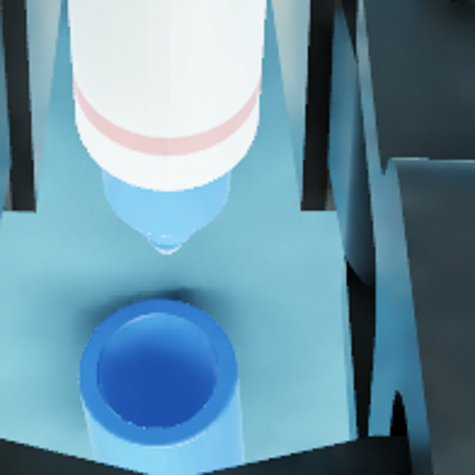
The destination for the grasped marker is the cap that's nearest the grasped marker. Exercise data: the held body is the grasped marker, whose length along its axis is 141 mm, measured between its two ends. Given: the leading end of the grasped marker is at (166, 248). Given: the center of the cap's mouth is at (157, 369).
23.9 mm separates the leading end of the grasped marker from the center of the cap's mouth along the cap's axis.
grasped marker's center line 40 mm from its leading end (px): (166, 19)
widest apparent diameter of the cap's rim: 118 px
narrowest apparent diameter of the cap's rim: 110 px
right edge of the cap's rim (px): (216, 361)
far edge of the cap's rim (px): (150, 316)
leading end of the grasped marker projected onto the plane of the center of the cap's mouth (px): (181, 367)
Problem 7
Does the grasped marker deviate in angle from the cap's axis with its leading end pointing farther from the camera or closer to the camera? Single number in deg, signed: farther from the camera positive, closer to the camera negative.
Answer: 5
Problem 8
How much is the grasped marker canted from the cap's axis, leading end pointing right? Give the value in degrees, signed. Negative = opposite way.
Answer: -4
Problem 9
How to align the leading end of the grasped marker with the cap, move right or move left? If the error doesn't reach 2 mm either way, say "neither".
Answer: left
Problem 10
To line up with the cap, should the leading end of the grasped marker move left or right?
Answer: left
